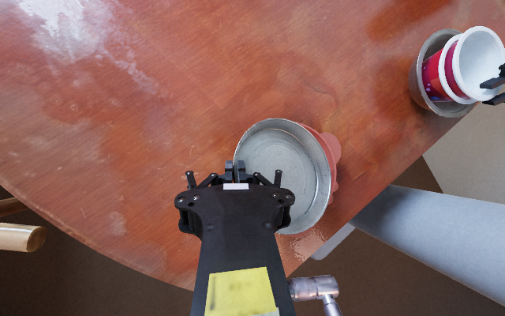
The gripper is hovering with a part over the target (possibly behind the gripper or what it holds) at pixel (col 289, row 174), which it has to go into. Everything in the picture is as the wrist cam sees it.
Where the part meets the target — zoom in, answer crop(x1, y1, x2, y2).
crop(180, 86, 410, 316)
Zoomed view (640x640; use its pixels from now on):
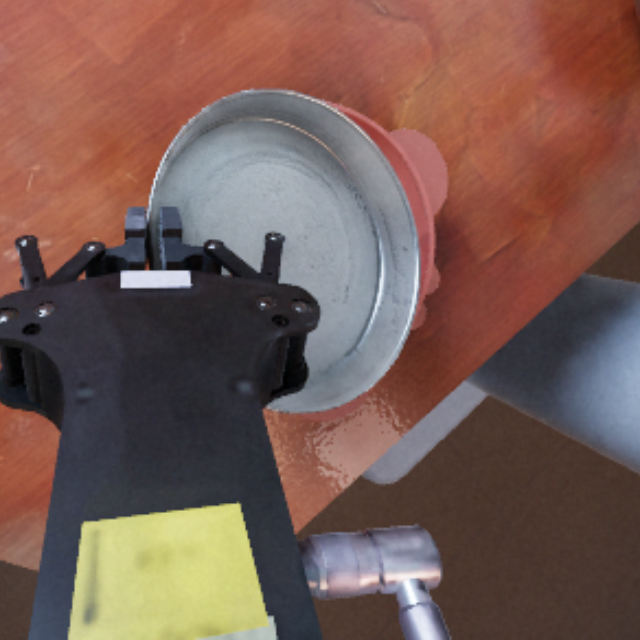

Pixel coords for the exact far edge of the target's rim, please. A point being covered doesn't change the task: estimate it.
x=423, y=282

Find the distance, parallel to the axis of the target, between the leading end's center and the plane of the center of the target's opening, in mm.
Hard to tell from this far: roughly 15 to 42 mm. A closer look would settle it.

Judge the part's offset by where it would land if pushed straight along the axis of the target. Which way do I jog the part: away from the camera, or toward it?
away

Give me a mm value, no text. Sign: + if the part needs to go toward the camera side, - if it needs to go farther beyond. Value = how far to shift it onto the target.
-25.6

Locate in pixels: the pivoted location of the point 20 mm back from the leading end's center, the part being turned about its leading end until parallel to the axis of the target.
x=291, y=251

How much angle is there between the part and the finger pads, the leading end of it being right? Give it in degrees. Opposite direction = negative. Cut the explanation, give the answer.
-17.1

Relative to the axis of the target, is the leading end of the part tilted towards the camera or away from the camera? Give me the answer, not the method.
towards

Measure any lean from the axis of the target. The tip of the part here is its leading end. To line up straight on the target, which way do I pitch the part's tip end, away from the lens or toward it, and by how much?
Away from the lens, 8.1°

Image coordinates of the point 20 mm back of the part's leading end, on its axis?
x=300, y=240

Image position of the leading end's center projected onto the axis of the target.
x=325, y=252

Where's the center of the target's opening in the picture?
x=304, y=246

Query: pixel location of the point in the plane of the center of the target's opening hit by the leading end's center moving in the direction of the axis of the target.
x=258, y=240

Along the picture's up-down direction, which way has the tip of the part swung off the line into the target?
Downward

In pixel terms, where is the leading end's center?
x=275, y=246
